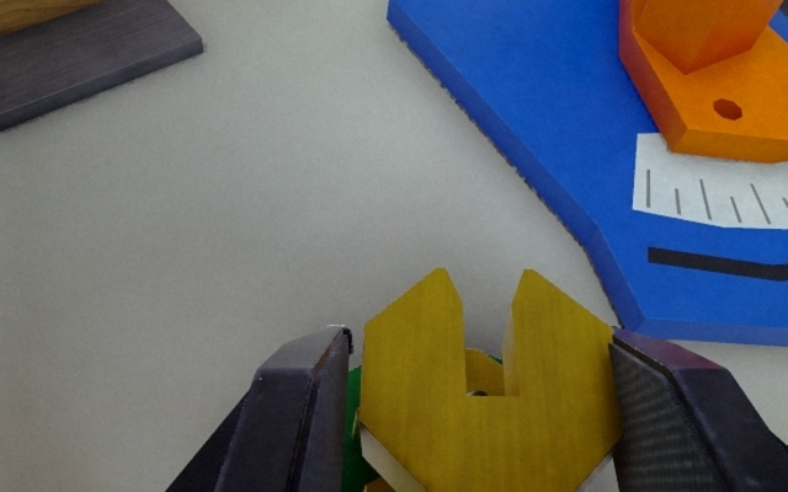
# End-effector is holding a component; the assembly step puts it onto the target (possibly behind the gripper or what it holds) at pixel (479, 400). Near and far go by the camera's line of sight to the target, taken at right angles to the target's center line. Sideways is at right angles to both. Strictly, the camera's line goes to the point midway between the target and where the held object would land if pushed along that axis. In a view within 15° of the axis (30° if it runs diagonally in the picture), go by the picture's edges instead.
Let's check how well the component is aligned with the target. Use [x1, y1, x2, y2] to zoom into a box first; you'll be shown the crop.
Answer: [390, 162, 720, 492]
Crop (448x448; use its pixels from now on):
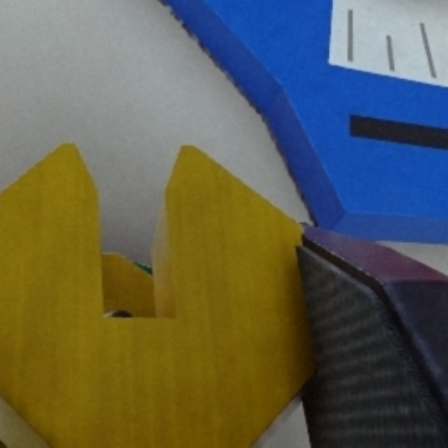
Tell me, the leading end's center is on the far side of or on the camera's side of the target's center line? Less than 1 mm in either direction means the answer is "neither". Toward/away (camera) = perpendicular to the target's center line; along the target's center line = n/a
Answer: camera's side
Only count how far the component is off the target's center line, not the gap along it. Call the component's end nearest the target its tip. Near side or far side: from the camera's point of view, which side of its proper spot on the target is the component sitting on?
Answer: Near side
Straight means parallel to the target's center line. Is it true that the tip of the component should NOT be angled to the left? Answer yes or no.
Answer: no
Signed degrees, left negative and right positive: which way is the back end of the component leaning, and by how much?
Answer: -7°
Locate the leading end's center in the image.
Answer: (125, 339)
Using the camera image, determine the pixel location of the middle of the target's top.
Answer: (121, 324)
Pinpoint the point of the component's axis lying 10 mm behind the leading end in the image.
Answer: (134, 298)
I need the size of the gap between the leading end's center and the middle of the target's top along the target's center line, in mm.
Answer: 4.6
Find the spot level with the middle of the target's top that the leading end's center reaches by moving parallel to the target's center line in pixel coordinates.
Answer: (117, 354)
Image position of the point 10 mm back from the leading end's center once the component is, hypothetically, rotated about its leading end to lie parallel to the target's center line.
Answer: (146, 303)
